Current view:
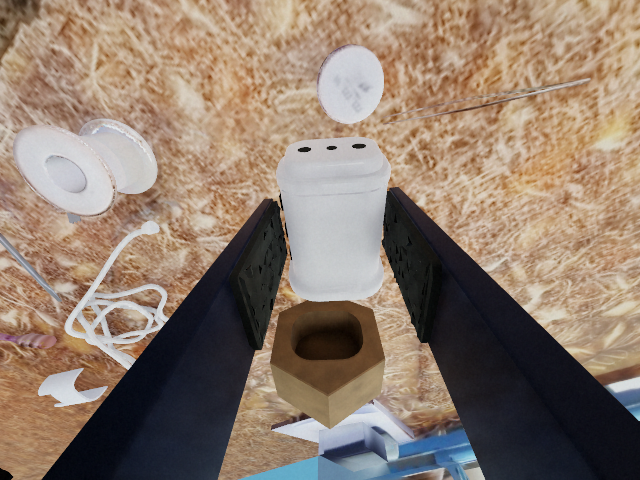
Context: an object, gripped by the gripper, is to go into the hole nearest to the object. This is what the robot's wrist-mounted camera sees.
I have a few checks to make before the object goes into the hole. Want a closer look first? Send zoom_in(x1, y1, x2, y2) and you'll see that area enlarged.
zoom_in(150, 110, 520, 480)
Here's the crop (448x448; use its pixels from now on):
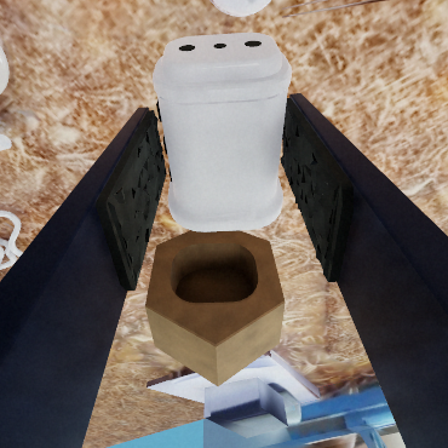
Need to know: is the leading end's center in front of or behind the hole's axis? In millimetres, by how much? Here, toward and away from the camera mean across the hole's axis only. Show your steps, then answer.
Leading end at (224, 196), hole at (213, 269)
Gap along the axis ≈ 60.8 mm
Pushed straight in, it lands at (226, 292)
Its miss has a component of 22.9 px toward the viewer
Scale that way ≈ 1.65 px/mm
Offset = 22.9 / 1.65 = 13.9 mm
Answer: 13.9 mm in front
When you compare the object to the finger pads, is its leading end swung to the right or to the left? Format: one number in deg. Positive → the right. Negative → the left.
-3
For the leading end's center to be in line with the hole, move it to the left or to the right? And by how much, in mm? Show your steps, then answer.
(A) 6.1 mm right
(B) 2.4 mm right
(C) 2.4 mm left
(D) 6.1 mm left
Leading end at (224, 196), hole at (213, 269)
Gap along the axis ≈ 60.8 mm
Pushed straight in, it lands at (226, 292)
Its miss has a component of 11.7 px to the right
Scale that way ≈ 1.91 px/mm
Offset = 11.7 / 1.91 = 6.1 mm
Answer: D
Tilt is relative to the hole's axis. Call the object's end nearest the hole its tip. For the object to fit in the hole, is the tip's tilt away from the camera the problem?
Yes
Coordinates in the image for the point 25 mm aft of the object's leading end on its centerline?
(223, 146)
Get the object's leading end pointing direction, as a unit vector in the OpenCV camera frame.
[0.06, 0.77, 0.64]
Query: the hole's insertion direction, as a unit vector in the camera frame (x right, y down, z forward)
[0.05, 0.86, 0.51]
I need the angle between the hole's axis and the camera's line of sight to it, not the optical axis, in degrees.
39
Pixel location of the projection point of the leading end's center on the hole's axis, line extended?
(209, 177)
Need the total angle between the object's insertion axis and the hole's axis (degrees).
9
